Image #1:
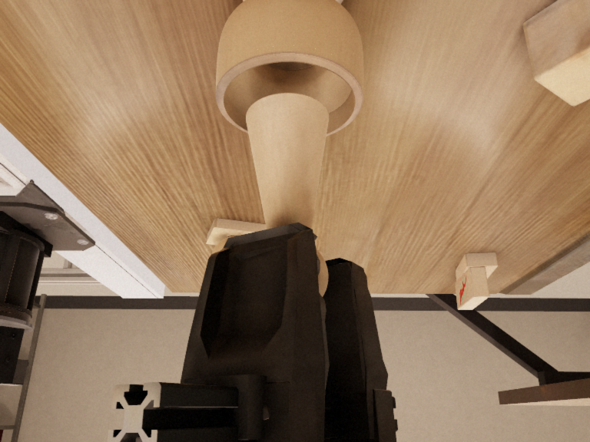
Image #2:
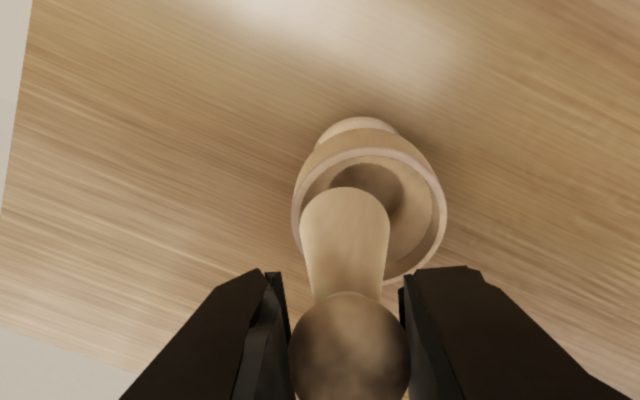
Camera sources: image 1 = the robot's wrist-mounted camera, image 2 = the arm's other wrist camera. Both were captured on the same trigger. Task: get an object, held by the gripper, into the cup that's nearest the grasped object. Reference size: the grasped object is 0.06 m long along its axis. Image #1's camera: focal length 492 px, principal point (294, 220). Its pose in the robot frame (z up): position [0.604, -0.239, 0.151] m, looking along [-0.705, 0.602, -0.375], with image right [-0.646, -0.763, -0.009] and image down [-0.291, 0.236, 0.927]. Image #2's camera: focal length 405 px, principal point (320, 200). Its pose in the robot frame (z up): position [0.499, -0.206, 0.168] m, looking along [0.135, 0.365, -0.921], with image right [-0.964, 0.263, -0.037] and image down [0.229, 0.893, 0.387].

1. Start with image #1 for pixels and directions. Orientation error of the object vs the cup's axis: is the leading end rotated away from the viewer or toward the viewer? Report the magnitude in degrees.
Away, 1°
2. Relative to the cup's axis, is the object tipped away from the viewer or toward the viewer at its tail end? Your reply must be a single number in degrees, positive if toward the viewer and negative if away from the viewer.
1
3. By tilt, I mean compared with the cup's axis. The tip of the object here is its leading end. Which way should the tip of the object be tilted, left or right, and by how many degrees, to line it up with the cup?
Right, 2 degrees
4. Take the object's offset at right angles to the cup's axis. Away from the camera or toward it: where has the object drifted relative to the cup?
Toward it
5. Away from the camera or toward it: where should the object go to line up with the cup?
Away from it
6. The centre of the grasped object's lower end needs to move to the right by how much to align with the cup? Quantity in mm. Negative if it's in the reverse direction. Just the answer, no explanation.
1
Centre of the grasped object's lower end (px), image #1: (287, 118)
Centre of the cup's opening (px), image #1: (289, 104)
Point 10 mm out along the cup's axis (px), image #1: (289, 131)
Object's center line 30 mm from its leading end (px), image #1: (288, 208)
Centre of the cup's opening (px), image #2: (368, 222)
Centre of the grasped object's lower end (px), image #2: (344, 228)
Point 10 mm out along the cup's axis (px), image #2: (371, 238)
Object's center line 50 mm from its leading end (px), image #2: (348, 359)
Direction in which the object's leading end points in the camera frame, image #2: [0.04, -0.36, 0.93]
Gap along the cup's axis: 11 mm
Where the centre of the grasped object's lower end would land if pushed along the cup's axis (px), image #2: (343, 212)
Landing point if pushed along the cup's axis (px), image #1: (287, 89)
